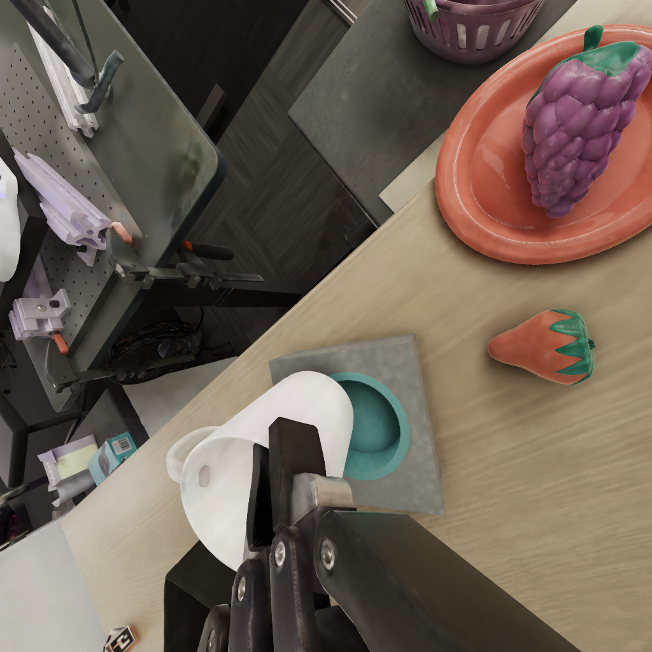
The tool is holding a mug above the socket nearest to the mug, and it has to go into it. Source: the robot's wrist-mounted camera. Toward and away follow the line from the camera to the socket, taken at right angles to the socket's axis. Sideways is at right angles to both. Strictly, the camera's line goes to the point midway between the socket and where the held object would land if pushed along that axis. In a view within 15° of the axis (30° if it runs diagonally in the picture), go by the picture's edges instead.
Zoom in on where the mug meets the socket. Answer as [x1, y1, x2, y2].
[200, 280, 420, 500]
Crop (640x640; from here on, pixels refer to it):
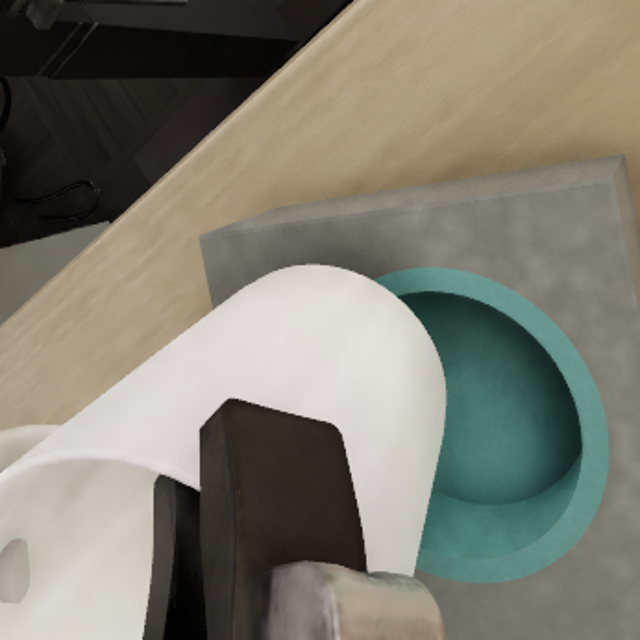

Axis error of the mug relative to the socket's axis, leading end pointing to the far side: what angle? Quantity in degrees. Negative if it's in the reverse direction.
-1
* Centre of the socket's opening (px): (443, 426)
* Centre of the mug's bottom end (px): (326, 381)
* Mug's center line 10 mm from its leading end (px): (313, 403)
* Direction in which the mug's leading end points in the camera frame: [0.27, -0.20, 0.94]
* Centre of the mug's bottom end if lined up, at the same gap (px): (435, 439)
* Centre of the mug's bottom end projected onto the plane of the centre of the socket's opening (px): (337, 371)
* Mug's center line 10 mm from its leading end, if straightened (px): (308, 398)
